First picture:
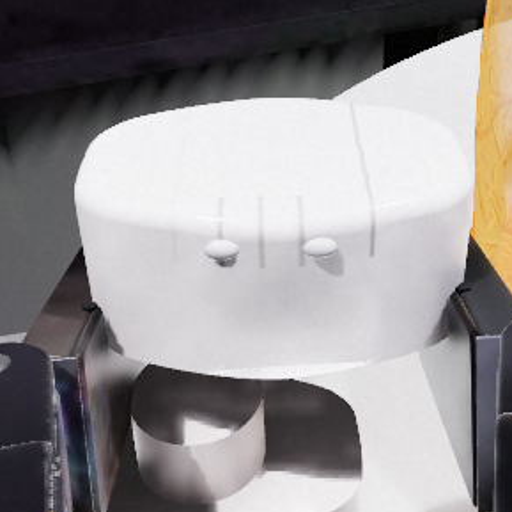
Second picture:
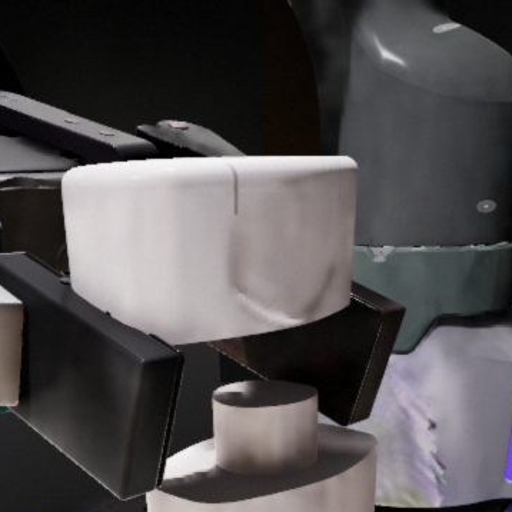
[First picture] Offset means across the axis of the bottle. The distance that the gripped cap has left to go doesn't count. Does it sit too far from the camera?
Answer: Yes.
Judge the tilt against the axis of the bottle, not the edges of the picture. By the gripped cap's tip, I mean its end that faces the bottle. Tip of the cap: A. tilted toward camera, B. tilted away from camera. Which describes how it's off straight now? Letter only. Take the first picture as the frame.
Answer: A
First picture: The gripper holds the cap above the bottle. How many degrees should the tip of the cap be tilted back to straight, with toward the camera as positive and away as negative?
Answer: -3°
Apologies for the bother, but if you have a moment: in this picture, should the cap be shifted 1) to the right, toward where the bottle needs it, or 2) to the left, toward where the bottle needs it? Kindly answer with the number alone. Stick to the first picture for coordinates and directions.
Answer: 2
